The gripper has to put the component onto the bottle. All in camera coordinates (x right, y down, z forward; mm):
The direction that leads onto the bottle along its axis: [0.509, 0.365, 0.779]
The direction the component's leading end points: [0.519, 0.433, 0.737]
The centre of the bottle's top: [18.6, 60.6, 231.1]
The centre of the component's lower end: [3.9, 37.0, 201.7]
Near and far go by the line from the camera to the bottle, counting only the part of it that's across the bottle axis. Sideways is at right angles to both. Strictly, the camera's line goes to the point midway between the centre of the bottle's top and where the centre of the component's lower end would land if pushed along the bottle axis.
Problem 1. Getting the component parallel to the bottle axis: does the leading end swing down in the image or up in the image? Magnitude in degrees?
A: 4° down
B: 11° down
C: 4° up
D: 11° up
C
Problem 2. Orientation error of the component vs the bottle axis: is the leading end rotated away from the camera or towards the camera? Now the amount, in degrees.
3° towards
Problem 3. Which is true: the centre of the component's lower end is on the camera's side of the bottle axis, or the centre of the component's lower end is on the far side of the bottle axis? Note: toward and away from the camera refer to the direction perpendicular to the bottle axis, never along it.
camera's side
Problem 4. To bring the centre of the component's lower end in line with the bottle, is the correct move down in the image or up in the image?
down
